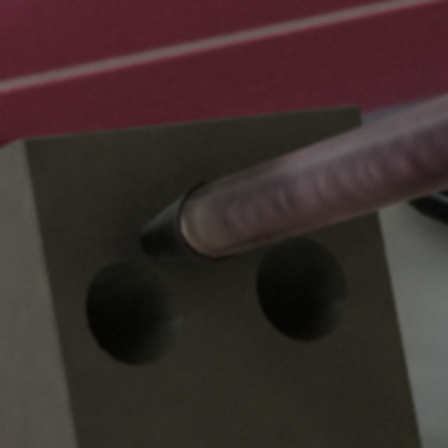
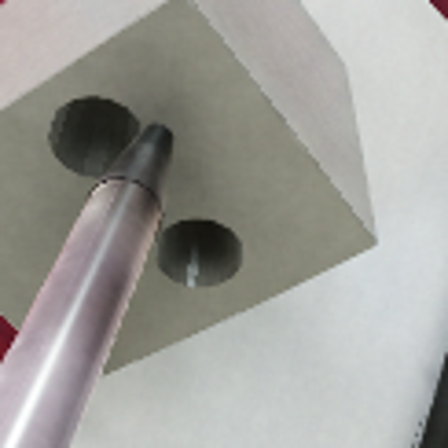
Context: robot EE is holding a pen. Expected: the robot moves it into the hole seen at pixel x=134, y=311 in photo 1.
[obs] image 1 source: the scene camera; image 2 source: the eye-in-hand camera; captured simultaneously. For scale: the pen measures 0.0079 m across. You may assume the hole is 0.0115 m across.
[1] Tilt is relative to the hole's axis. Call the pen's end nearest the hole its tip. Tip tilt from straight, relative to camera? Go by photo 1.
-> 9° away from the camera.
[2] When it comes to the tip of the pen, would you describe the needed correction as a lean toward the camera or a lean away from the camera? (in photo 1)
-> Toward
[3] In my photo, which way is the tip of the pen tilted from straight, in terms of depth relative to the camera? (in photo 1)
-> Away from the camera
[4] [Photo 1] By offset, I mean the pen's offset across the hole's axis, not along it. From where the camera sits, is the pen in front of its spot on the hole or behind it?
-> behind
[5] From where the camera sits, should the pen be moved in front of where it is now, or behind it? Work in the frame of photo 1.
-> in front
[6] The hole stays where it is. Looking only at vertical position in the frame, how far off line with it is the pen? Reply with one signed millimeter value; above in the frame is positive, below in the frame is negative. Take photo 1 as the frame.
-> +6.3 mm
